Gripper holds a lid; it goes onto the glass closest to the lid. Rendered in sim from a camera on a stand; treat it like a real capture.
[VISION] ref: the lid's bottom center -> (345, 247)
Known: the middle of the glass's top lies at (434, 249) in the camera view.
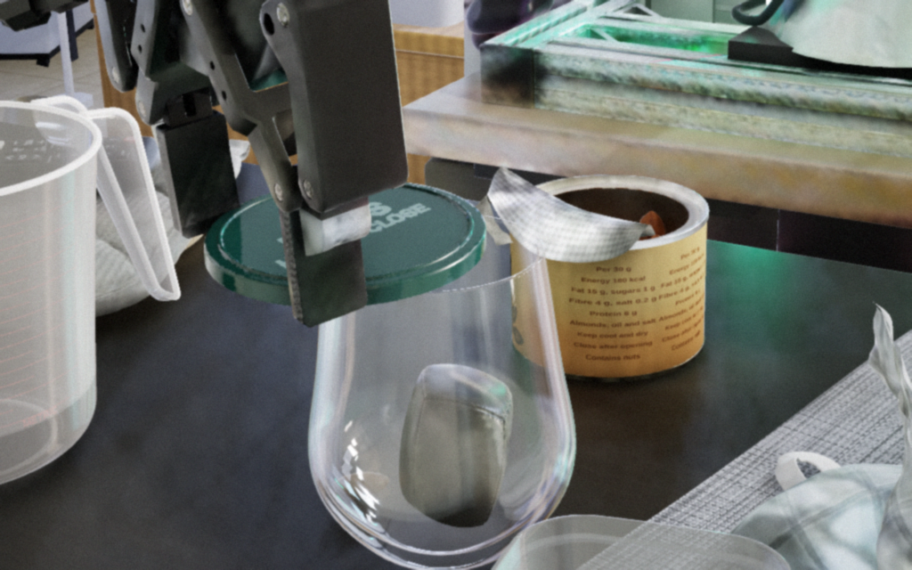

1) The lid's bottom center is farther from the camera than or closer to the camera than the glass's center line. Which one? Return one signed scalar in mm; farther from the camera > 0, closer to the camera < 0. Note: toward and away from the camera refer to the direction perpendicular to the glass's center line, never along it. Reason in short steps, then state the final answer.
Bottom at (345, 247), glass at (434, 249)
Gap along the axis ≈ 5.5 mm
Pushed straight on, it lands at (346, 264)
Its miss has a component of 9.6 px closer to the camera
Scale that way ≈ 1.16 px/mm
Offset = 9.6 / 1.16 = 8.3 mm
Answer: -8.3

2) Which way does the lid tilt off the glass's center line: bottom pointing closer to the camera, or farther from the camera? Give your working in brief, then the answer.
Bottom at (345, 247)
10 mm back along its center line: (343, 218)
If it were straight, that would be at (344, 218)
The difference has a component of 0.4 px closer to the camera
At about 1.11 px/mm, that's 0.4 / 1.11 = 0.4 mm
Its back end leans asin(0.4 / 10) = 2° that way, so its bottom points farther from the camera
Answer: farther

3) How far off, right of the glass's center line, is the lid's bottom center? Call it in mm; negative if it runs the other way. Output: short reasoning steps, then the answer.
Bottom at (345, 247), glass at (434, 249)
Gap along the axis ≈ 5.5 mm
Pushed straight on, it lands at (346, 264)
Its miss has a component of 87.7 px left
Scale that way ≈ 3.13 px/mm
Offset = 87.7 / 3.13 = 28.0 mm
Answer: -28.0

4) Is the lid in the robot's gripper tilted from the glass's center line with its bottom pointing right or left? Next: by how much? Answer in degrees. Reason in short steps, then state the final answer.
Bottom at (345, 247)
10 mm back along its center line: (343, 218)
If it were straight, that would be at (344, 218)
The difference has a component of 0.2 px left
At about 3.19 px/mm, that's 0.2 / 3.19 = 0.1 mm
Its back end leans asin(0.1 / 10) = 1° that way, so its bottom points right
Answer: right, 1°
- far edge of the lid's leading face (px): (346, 195)
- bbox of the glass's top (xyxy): [323, 211, 544, 293]
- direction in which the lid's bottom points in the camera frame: [0.04, 0.91, 0.42]
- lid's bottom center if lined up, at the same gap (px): (433, 233)
